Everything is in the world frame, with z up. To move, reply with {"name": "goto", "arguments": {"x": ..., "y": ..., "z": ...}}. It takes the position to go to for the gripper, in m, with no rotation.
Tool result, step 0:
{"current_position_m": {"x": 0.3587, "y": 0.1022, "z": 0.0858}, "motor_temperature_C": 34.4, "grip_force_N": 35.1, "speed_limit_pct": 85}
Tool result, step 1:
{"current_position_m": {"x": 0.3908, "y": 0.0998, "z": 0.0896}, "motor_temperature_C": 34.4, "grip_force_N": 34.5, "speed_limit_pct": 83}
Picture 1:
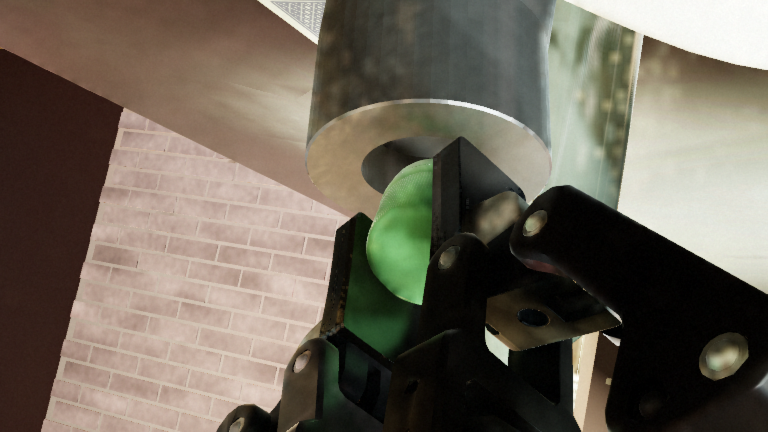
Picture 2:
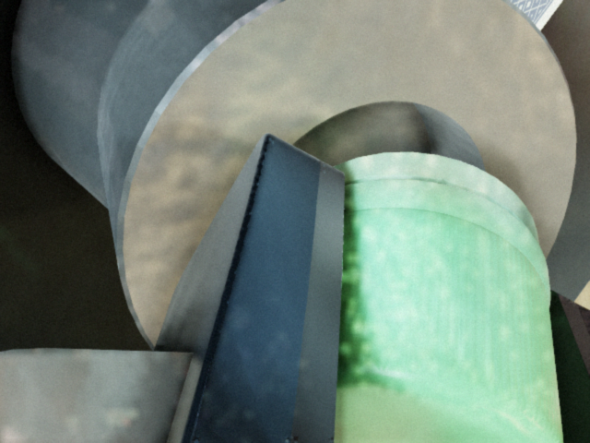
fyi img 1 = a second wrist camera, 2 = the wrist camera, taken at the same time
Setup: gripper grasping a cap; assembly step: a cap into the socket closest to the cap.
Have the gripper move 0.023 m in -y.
{"name": "goto", "arguments": {"x": 0.3908, "y": 0.0768, "z": 0.0896}}

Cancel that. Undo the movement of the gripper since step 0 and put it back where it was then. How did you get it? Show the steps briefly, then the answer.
Now at {"x": 0.3908, "y": 0.0998, "z": 0.0896}
Move by {"x": -0.0321, "y": 0.0024, "z": -0.0038}
x: 0.3908 - 0.0321 = 0.3587
y: 0.0998 + 0.0024 = 0.1022
z: 0.0896 - 0.0038 = 0.0858
Answer: {"name": "goto", "arguments": {"x": 0.3587, "y": 0.1022, "z": 0.0858}}
